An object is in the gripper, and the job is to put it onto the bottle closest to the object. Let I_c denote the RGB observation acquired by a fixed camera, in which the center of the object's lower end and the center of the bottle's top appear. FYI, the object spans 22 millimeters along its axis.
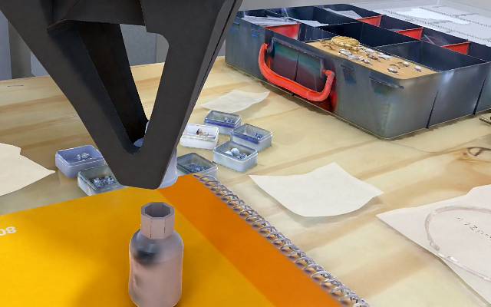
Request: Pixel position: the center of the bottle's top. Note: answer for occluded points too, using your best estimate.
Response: (157, 210)
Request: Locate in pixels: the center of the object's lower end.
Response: (153, 177)
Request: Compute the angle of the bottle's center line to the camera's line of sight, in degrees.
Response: 59 deg
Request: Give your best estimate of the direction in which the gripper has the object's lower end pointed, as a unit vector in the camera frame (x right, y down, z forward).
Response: [-0.10, 0.90, 0.43]
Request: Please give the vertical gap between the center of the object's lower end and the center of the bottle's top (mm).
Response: 12.1 mm
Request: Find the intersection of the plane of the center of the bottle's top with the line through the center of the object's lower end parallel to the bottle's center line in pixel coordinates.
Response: (152, 206)
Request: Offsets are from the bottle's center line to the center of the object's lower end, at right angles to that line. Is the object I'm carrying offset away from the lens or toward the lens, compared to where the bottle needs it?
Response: It's offset away from the lens.
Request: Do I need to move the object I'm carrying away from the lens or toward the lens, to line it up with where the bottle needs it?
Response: I need to move it toward the lens.
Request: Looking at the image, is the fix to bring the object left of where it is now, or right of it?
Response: The fix is to bring it right.
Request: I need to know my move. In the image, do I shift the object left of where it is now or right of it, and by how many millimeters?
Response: Right of it, 2.0 mm
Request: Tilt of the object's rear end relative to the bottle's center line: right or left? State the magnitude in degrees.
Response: 0 deg
